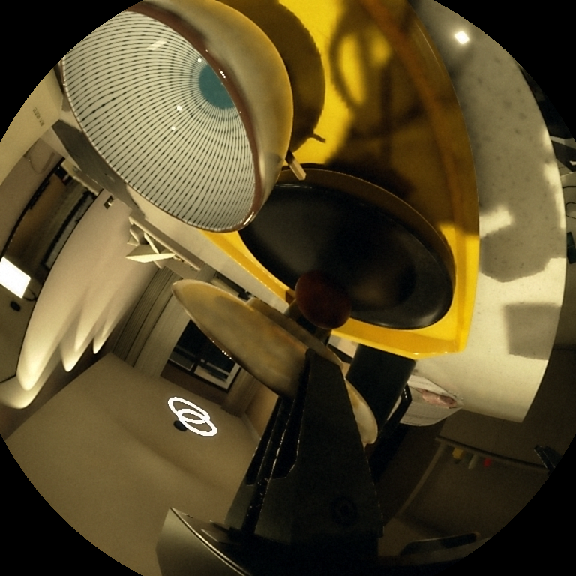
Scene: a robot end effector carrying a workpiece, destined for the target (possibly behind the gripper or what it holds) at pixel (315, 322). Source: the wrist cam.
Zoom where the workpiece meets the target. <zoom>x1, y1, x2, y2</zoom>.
<zoom>240, 270, 390, 420</zoom>
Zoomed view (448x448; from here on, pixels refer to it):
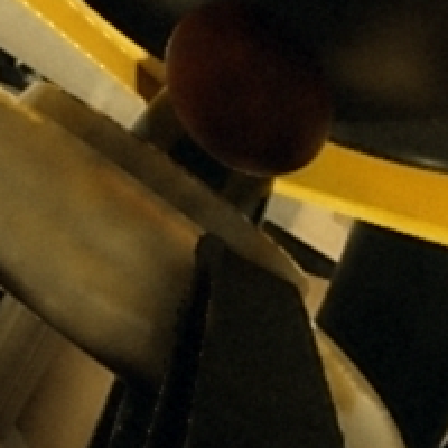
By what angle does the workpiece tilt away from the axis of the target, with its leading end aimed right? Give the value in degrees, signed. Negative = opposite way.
10
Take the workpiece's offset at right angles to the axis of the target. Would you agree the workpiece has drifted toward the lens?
Yes
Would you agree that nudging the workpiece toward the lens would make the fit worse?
Yes
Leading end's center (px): (171, 190)
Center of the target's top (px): (226, 157)
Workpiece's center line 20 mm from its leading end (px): (123, 252)
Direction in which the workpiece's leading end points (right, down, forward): [0.61, -0.75, 0.25]
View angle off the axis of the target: 79°
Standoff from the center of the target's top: 17.2 mm
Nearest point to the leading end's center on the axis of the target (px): (198, 211)
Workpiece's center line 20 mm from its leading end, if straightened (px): (134, 259)
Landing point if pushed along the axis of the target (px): (202, 132)
